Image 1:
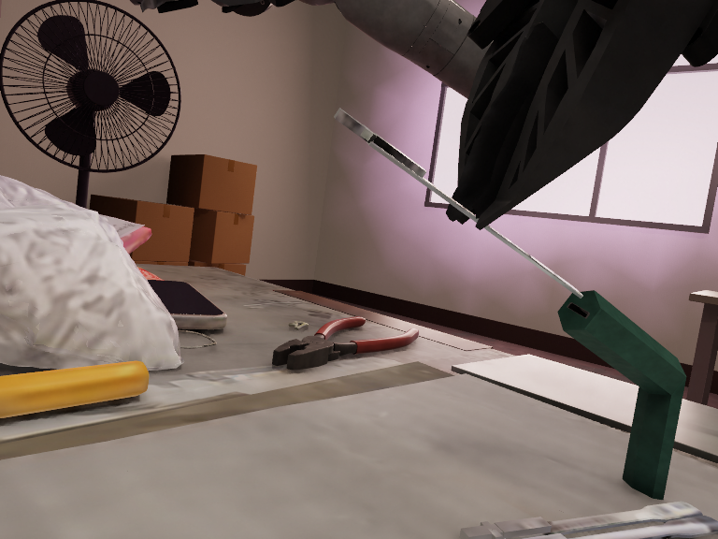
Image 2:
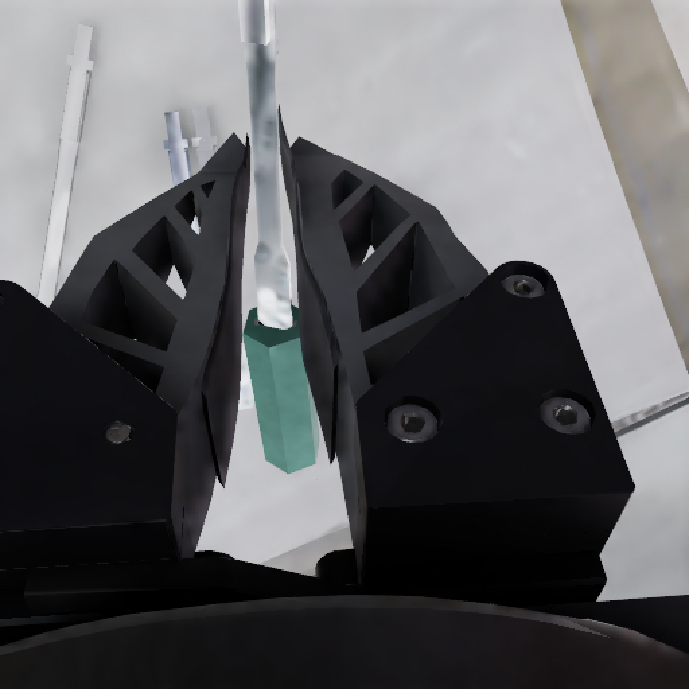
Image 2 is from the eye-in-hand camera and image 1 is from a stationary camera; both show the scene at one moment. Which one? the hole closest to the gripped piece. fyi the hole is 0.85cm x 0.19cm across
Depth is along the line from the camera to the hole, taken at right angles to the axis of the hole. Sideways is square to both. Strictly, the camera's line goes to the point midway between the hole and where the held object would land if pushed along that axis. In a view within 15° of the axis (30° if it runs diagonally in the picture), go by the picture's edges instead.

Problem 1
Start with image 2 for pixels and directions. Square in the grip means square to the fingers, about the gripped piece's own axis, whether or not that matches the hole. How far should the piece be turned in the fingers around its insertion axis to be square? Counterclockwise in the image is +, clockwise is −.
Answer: 21°
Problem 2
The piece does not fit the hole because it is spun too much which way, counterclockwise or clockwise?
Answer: clockwise
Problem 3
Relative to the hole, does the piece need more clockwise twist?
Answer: No.
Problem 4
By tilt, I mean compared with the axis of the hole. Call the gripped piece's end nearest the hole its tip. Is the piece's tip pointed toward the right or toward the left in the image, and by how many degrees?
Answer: Toward the left, 3°
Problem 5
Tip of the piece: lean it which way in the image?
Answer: Right
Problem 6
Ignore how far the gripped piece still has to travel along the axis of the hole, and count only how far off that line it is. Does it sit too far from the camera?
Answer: No.
